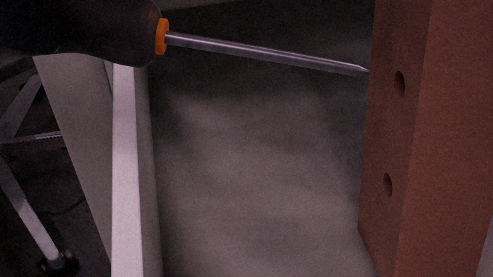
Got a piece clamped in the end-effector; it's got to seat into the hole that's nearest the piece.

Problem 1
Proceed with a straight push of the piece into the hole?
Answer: No. Tilt the piece's rear end 16° toward the bottom of the picture and 4° nearer to the camera, pivoting on its leading end. Shift the piece 5 mm toward the bottom of the picture and 3 mm nearer to the camera. Then guide it straight in.

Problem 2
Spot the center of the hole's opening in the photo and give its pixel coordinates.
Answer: [399, 85]

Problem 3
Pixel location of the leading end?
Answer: [369, 72]

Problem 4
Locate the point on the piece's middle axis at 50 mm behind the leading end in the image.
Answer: [222, 48]

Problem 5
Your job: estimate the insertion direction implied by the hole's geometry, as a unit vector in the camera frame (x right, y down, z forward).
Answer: [0.99, -0.12, 0.08]

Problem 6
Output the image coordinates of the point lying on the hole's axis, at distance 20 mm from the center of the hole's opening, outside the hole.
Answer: [341, 91]

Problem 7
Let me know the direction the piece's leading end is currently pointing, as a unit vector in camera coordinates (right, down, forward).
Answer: [0.99, 0.16, 0.03]

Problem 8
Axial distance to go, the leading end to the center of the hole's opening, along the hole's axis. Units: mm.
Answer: 9 mm

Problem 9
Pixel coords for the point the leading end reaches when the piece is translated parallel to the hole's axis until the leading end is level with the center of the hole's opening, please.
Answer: [394, 69]

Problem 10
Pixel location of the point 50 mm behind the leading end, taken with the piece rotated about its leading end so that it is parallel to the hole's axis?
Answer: [222, 88]
